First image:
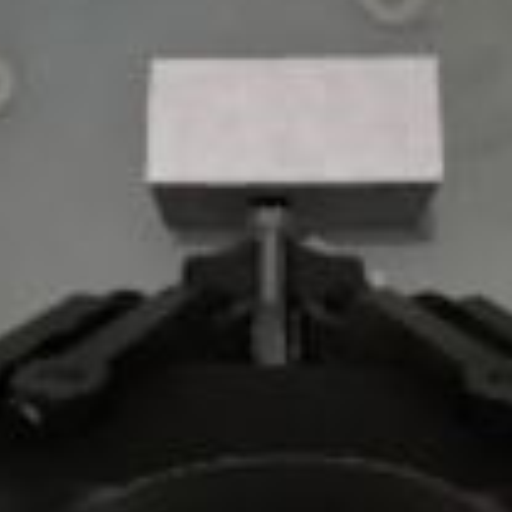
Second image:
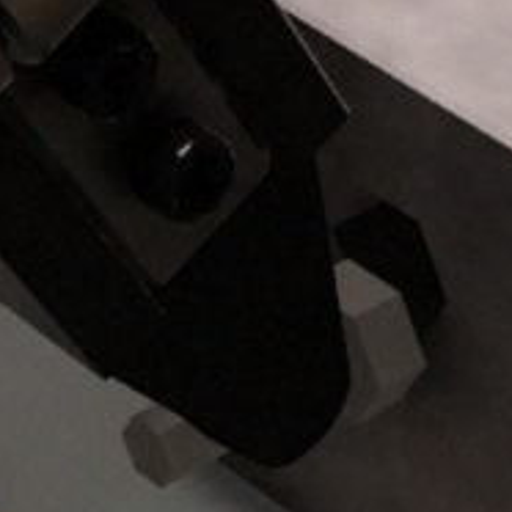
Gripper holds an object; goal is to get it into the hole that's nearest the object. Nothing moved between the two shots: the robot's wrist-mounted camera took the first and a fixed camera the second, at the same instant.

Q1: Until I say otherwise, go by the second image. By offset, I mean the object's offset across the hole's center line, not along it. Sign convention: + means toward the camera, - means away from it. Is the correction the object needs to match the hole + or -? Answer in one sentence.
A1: The correction is +.
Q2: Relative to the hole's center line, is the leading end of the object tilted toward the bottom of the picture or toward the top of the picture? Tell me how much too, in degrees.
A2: 0 degrees
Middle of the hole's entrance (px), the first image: (270, 202)
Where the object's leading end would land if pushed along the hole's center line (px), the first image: (270, 207)
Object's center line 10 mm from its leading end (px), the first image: (270, 259)
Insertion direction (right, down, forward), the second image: [0.71, -0.43, 0.55]
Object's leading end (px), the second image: (374, 329)
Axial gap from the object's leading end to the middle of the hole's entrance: 1.2 mm
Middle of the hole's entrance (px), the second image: (389, 264)
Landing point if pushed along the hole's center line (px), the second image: (388, 321)
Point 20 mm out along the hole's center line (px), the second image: (147, 393)
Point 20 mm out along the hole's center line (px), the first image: (270, 296)
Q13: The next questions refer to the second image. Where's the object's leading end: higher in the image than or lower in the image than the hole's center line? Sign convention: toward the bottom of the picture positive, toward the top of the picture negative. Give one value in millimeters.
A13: 3.2
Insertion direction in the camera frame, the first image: [0.02, -0.90, 0.44]
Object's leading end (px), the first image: (270, 213)
